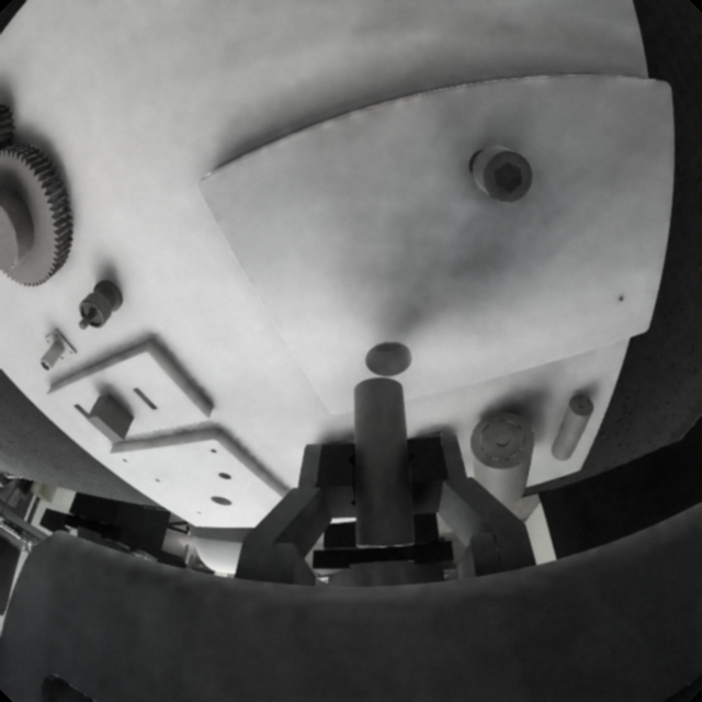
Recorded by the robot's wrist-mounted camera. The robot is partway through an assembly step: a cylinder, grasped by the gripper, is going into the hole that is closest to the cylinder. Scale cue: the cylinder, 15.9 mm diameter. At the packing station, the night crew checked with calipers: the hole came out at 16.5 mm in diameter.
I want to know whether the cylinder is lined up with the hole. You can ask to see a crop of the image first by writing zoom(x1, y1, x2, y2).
zoom(200, 300, 520, 620)
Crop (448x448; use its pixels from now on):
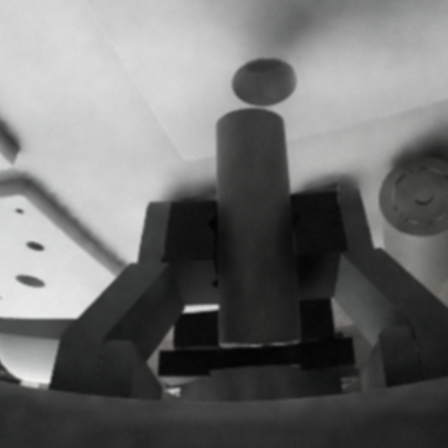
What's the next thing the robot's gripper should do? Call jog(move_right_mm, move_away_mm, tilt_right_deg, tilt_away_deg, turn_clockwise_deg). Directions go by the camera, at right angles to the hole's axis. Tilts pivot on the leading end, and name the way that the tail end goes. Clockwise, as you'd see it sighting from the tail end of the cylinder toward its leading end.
jog(4.6, 2.3, 1, -14, 0)
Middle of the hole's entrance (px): (265, 83)
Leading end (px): (249, 123)
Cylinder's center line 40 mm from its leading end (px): (258, 299)
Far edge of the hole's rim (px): (266, 106)
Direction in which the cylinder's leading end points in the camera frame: [-0.01, -0.83, 0.56]
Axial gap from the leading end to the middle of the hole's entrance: 15.4 mm
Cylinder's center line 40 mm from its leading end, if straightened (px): (259, 287)
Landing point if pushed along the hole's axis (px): (246, 78)
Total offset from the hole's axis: 5.1 mm
